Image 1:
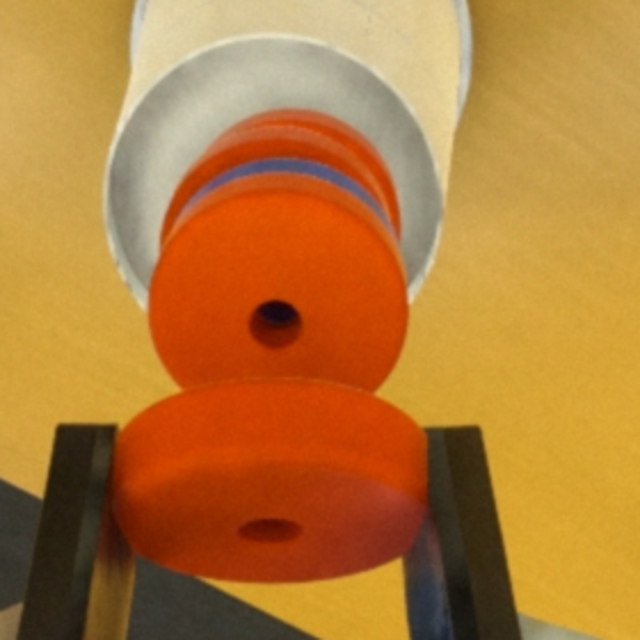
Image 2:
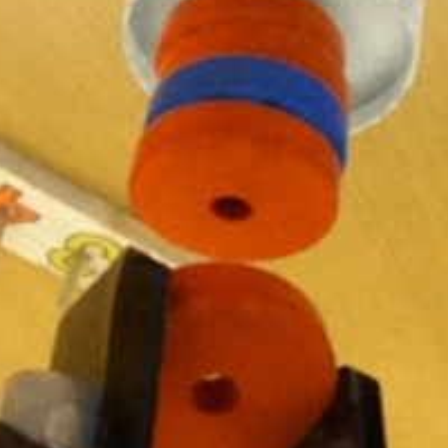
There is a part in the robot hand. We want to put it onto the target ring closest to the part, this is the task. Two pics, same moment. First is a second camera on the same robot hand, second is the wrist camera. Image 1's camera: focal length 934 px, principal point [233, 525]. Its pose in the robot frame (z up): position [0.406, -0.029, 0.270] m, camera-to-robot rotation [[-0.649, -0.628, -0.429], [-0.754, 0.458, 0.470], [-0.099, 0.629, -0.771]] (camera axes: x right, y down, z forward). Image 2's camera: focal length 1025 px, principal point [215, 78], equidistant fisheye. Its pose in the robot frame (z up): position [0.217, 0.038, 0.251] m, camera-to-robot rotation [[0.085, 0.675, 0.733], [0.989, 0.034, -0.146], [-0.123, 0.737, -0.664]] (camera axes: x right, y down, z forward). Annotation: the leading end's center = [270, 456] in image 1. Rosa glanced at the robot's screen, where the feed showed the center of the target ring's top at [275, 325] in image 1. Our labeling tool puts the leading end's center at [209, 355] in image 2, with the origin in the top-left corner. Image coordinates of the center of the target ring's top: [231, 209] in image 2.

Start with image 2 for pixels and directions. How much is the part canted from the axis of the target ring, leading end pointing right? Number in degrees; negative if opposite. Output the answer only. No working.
-11
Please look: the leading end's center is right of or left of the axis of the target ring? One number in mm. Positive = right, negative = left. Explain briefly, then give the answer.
Leading end at [209, 355], target ring at [231, 209]
Gap along the axis ≈ 29.8 mm
Pushed straight on, it lands at [230, 202]
Its miss has a component of 1.5 px left
Scale that way ≈ 5.76 px/mm
Offset = 1.5 / 5.76 = 0.3 mm
So: -0.3
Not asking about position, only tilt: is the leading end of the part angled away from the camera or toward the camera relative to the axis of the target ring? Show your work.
If it were straight, the part would be seen about 64° from end-on
It's seen about 39° from end-on
Its rear end leans 64 - 39 = 25° toward the camera, so its leading end points away from the camera
So: Away
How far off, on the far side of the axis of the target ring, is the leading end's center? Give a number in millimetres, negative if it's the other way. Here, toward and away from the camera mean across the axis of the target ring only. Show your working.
Image 2: leading end at [209, 355], target ring at [231, 209]
Image 1: leading end at [270, 456], target ring at [275, 325]
Let g be the gap along the axis, d the offset away from image 2's camera, and s the offset to the right in image 2
s ≈ -0.3 mm
In image 2 it looks 23.3 mm out along the axis: 0.82 g + 0.57 d = 23.3
In image 1 it looks 15.1 mm out along the axis: 0.46 g - 0.71 d + 0.54 s = 15.1
Solving: g = 29.9 mm, d = -2.1 mm
So: -2.1
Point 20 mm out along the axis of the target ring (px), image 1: [265, 399]
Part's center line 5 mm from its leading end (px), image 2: [212, 375]
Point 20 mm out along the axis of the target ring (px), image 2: [217, 308]
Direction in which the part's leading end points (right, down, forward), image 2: [-0.10, -0.39, 0.91]
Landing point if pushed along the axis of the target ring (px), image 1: [284, 337]
